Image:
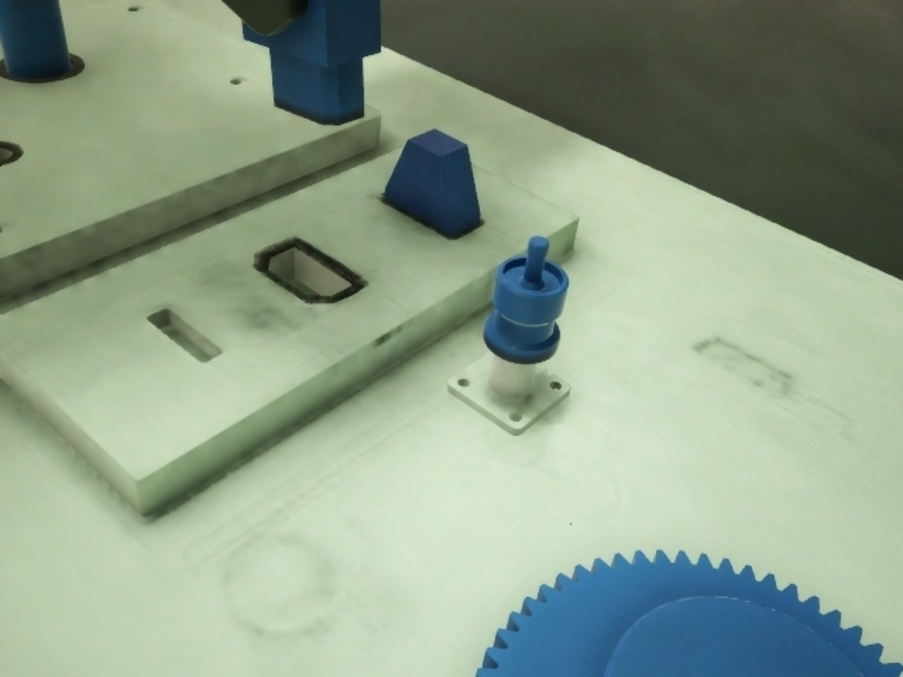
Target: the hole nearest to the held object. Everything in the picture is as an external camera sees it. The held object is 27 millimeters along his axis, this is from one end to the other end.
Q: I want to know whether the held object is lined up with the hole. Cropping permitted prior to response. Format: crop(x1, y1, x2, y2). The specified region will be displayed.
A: crop(0, 0, 530, 530)
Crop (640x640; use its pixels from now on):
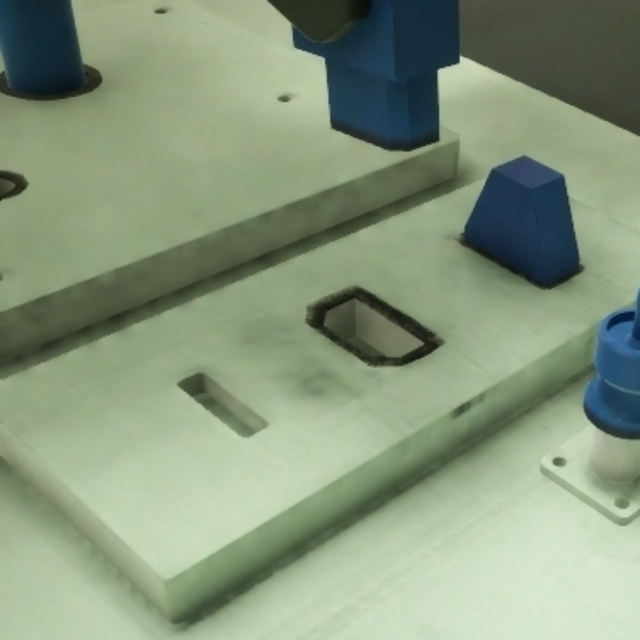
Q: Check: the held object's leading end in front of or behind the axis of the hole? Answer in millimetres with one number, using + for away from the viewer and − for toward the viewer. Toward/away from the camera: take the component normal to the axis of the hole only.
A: -2.1
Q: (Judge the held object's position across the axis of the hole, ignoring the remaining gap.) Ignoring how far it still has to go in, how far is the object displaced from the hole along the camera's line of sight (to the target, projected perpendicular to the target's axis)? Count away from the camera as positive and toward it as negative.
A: -2.1 mm
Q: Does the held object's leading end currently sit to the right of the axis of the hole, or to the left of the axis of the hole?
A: right
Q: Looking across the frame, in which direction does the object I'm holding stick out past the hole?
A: To the right.
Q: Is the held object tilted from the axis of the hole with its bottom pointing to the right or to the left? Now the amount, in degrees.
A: right, 3°
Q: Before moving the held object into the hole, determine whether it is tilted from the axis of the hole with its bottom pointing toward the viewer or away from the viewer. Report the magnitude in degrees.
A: toward, 5°
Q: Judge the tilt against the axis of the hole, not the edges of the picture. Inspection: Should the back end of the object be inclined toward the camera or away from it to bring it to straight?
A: The back end should be inclined 5° toward the camera.
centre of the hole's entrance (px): [368, 328]
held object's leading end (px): [380, 132]
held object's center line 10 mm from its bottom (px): [376, 62]
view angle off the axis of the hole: 55°
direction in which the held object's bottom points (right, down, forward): [-0.03, 0.83, 0.56]
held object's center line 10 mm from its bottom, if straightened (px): [380, 64]
